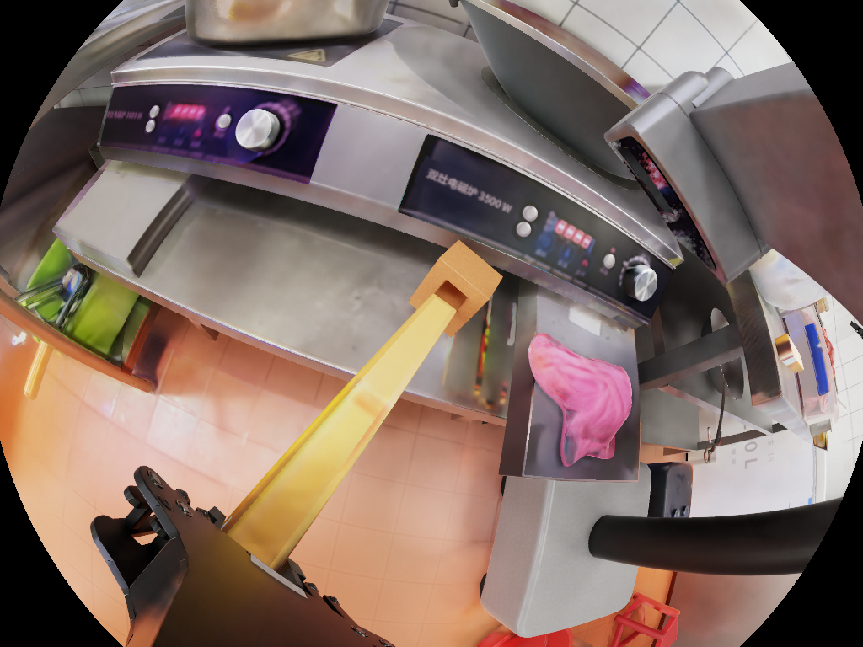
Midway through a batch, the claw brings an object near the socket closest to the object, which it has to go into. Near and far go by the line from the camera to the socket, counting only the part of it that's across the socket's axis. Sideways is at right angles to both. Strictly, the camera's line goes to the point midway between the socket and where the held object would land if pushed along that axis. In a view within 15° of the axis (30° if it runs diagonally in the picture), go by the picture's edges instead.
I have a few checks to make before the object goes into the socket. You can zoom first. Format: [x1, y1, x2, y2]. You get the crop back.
[370, 240, 500, 370]
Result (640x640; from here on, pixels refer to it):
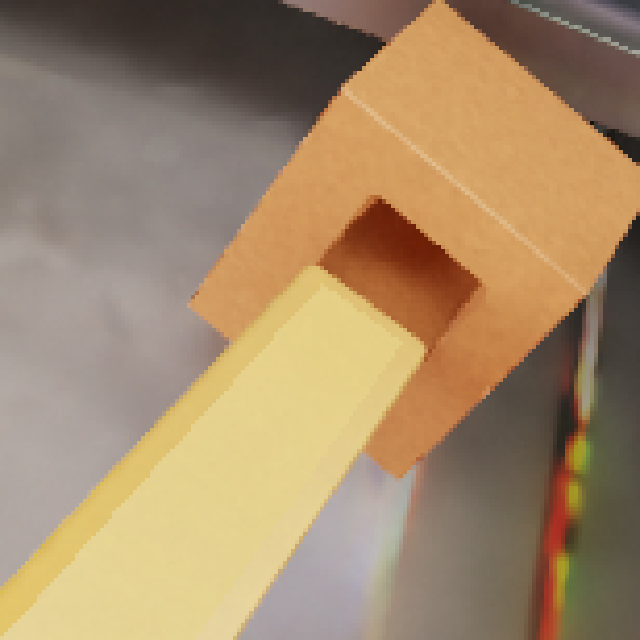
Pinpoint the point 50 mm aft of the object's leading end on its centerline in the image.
(210, 511)
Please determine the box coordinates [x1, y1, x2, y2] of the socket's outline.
[309, 190, 492, 365]
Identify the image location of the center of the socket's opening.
(398, 280)
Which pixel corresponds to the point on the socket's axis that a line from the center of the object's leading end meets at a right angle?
(349, 341)
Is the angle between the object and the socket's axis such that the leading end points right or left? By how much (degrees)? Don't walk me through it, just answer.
0 degrees
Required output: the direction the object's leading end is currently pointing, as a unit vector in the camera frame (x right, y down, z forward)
[0.40, -0.52, 0.75]
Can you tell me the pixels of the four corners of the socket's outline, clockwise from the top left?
(373, 190), (492, 290), (421, 365), (309, 271)
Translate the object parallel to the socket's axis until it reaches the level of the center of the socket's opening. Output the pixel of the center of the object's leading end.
(391, 283)
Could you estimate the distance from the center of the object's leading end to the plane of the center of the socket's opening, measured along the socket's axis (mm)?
20.8 mm
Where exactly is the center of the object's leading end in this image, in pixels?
(342, 344)
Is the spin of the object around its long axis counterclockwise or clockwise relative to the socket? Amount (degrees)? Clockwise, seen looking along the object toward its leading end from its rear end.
Counterclockwise, 5 degrees
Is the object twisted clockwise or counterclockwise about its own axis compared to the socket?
Counterclockwise
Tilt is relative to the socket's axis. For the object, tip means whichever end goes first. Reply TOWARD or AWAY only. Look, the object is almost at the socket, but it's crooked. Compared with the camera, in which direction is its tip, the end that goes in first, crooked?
AWAY
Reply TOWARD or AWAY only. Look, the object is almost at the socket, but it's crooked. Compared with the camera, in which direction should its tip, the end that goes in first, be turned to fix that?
TOWARD
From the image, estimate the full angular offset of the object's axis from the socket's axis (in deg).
4 degrees
